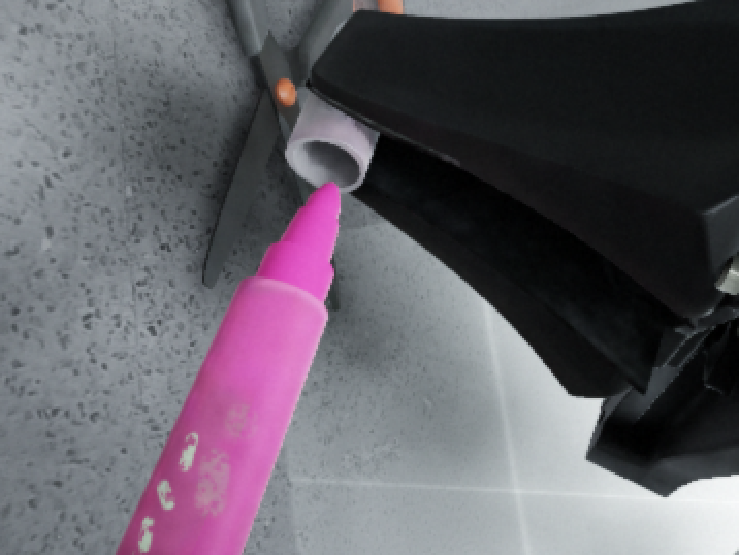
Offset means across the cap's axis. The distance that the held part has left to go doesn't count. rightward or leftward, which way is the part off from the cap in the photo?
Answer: rightward
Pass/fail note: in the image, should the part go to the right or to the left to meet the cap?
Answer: To the left
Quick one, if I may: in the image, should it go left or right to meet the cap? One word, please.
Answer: left
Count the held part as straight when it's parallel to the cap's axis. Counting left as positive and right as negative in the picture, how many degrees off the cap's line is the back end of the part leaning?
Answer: 2°
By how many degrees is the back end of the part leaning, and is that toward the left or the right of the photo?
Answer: 2°, toward the left.
